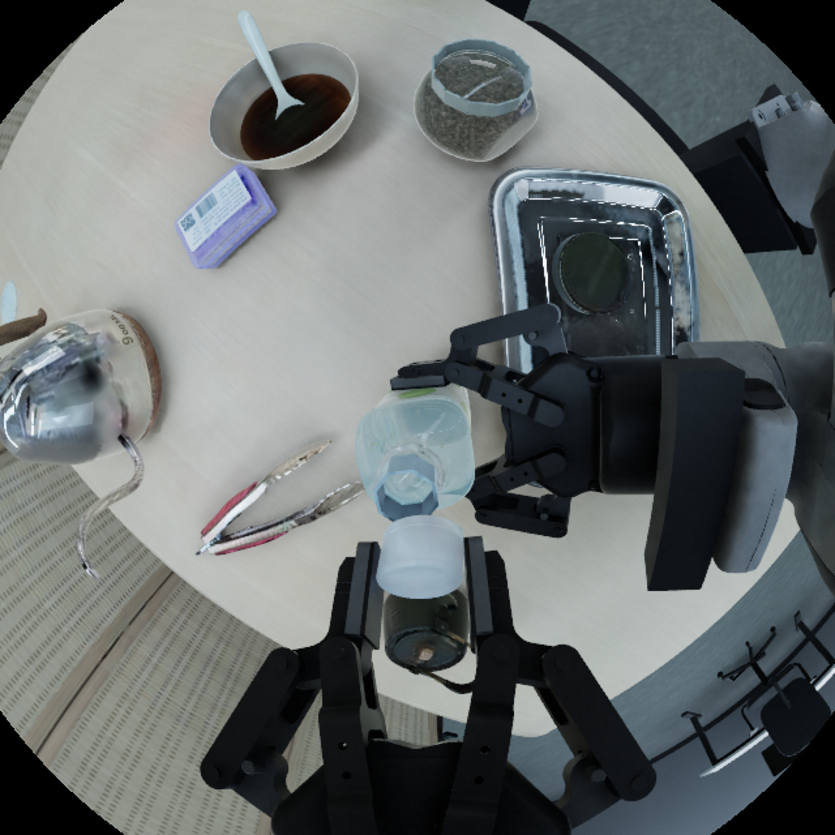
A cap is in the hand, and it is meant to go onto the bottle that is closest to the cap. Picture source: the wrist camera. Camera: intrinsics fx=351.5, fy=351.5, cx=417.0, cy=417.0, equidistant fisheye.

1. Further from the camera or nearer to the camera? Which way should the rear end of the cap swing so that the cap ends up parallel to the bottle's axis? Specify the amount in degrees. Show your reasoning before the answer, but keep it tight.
Leading end at (424, 538)
20 mm back along its center line: (423, 583)
If it were straight, that would be at (423, 571)
The difference has a component of 15.0 px further from the camera
At about 2.03 px/mm, that's 15.0 / 2.03 = 7.4 mm
Its rear end leans asin(7.4 / 20) = 22° that way, so its leading end points nearer to the camera
Answer: 22° nearer

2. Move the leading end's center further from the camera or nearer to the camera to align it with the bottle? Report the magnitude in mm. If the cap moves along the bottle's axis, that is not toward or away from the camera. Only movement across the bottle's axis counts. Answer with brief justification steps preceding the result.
Leading end at (424, 538), bottle at (406, 498)
Gap along the axis ≈ 12.4 mm
Pushed straight on, it lands at (424, 521)
Its miss has a component of 21.2 px further from the camera
Scale that way ≈ 2.03 px/mm
Offset = 21.2 / 2.03 = 10.4 mm
Answer: 10.4 mm nearer
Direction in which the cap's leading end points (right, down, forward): [0.02, -0.62, 0.79]
